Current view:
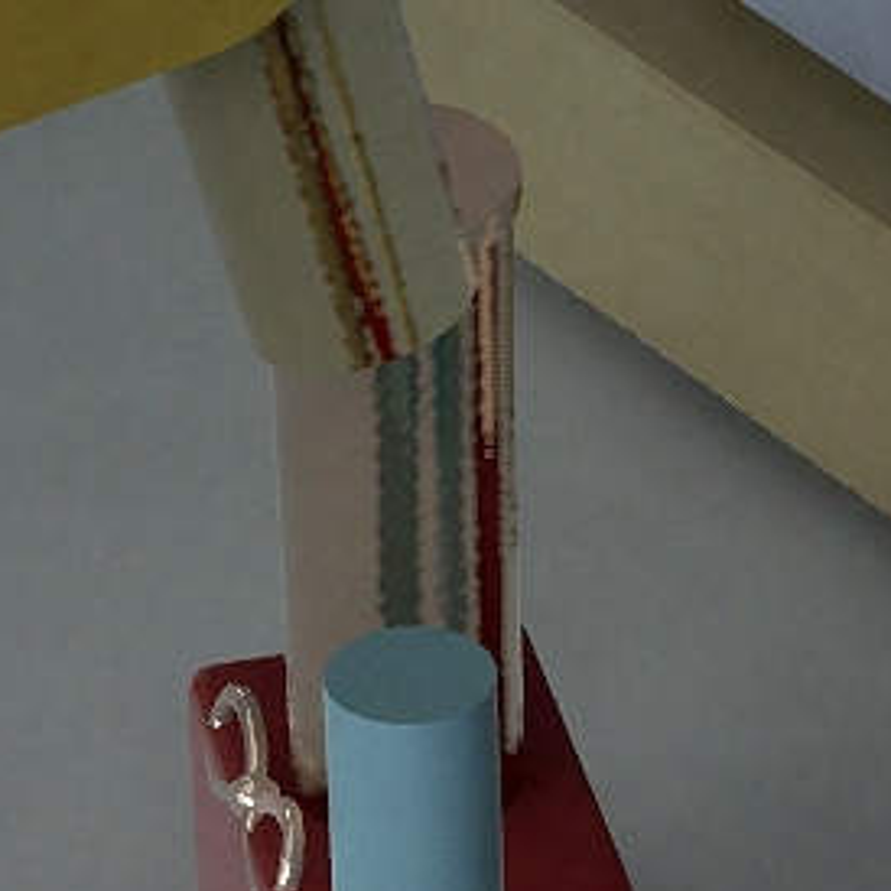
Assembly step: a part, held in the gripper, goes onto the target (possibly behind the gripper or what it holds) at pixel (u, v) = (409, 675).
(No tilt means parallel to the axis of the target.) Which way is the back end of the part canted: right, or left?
It's canted left.
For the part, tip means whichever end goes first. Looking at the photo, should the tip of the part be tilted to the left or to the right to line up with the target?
To the left.
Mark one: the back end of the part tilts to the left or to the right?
left
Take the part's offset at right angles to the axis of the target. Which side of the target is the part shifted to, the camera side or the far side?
The camera side, 5 mm.
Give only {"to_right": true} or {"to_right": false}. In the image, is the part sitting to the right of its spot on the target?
{"to_right": false}
